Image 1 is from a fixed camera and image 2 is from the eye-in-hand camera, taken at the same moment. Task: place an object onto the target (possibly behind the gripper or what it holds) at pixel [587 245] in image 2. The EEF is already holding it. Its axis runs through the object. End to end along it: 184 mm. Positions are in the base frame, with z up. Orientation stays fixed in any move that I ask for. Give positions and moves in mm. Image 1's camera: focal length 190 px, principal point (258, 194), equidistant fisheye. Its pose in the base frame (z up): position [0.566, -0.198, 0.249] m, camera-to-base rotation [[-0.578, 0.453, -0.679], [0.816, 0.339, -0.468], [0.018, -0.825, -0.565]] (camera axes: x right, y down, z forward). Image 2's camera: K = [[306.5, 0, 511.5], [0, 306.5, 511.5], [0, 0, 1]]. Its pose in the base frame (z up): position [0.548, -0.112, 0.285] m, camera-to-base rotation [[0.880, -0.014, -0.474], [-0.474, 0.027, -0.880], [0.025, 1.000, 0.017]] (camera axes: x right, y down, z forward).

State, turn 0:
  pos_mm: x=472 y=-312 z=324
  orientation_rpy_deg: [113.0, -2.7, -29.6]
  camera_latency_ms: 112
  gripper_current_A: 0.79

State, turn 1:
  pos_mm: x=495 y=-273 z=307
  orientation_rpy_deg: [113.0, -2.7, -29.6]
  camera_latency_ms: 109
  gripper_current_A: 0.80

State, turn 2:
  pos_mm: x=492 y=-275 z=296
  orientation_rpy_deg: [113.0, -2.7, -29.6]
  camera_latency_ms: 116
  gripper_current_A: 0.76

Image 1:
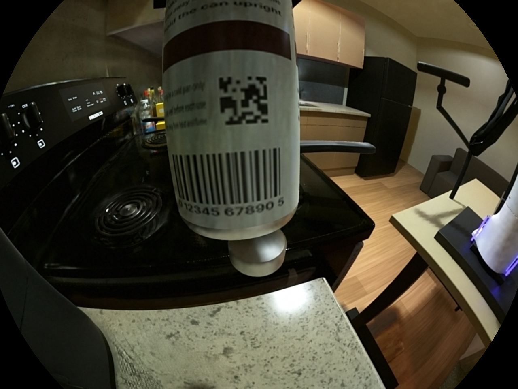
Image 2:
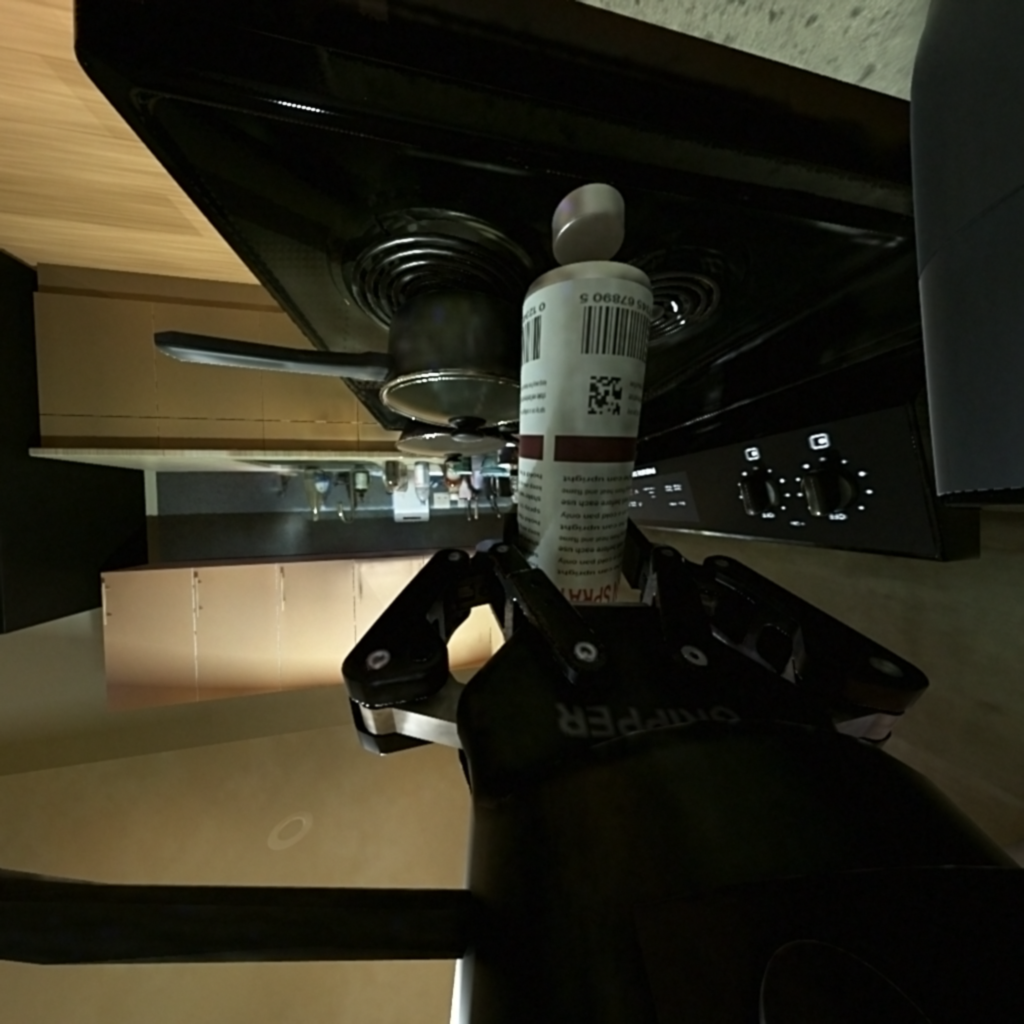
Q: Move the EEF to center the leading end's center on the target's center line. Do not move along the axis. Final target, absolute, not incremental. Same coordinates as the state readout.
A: x=496 y=-262 z=296

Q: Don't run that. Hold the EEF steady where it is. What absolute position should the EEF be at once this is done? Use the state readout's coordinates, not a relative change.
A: x=492 y=-275 z=296

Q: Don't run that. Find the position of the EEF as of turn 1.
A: x=495 y=-273 z=307
